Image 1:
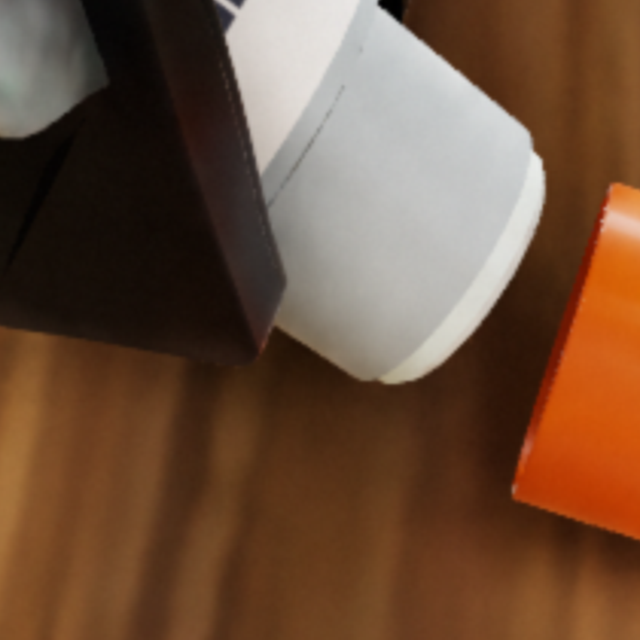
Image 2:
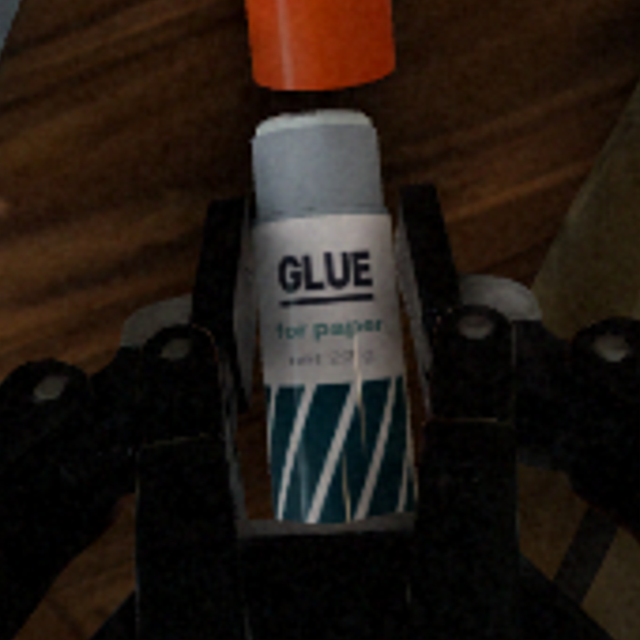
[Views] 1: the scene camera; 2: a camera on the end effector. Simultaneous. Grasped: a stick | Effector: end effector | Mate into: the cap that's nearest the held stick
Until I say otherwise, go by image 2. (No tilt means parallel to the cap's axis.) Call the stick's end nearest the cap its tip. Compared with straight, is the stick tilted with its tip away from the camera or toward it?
It's tilted with its tip away from the camera.
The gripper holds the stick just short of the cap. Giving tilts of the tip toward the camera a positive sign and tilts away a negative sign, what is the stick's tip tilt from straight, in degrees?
-26°
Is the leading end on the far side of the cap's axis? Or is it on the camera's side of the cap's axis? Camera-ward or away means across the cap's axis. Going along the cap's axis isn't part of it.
camera's side
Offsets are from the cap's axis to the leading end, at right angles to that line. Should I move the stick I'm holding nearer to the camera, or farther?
I should move it farther.
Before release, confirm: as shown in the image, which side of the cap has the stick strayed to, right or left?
Left
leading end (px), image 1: (466, 276)
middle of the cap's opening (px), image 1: (559, 344)
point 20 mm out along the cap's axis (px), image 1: (329, 265)
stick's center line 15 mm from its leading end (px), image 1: (315, 164)
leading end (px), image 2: (312, 120)
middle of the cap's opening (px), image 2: (324, 72)
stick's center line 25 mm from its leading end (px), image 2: (324, 248)
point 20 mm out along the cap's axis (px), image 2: (333, 170)
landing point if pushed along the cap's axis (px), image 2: (308, 74)
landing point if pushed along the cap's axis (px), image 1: (569, 311)
